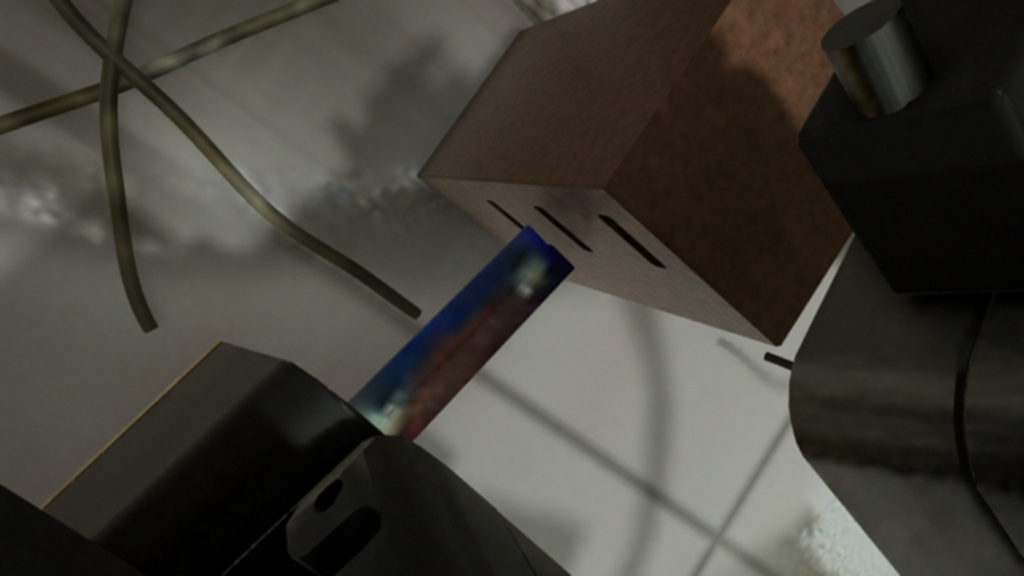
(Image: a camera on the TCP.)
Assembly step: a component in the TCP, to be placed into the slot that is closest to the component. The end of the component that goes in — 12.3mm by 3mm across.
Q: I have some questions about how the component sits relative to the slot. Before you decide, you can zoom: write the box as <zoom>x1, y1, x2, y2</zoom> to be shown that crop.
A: <zoom>280, 160, 670, 550</zoom>
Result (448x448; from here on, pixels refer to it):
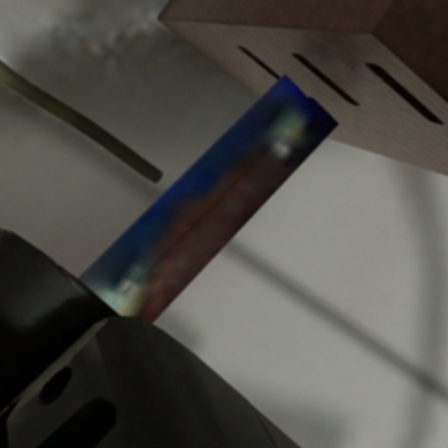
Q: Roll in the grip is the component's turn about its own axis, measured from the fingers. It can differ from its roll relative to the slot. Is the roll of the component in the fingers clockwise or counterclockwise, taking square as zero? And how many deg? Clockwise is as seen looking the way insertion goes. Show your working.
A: Across its leading end, its midline runs from [287, 71] to [337, 124]
Square in the fingers, that would run from [289, 71] to [335, 123]
So it's rolled about 7° counterclockwise
Answer: Counterclockwise, 7 degrees
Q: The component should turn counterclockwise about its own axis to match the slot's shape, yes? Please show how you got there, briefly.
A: Across its leading end, its midline runs from [287, 71] to [337, 124]
Matched to the slot, that would run from [289, 71] to [335, 123]
So it's rolled about 8° counterclockwise
Answer: No
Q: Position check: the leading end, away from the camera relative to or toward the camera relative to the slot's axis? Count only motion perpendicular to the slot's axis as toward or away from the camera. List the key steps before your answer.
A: Leading end at [313, 98], slot at [326, 80]
Gap along the axis ≈ 2.9 mm
Pushed straight in, it lands at [323, 82]
Its miss has a component of 2.9 px away from the camera
Scale that way ≈ 1.46 px/mm
Offset = 2.9 / 1.46 = 2.0 mm
Answer: Away
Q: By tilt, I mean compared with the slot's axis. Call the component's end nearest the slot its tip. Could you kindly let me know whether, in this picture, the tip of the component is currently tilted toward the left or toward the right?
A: The tip is tilted toward the right.
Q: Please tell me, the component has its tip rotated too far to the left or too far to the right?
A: Too far to the right.
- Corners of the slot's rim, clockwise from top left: [288, 52], [300, 53], [362, 107], [350, 104]
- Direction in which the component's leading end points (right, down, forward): [0.69, -0.72, 0.08]
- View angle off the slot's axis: 78 degrees
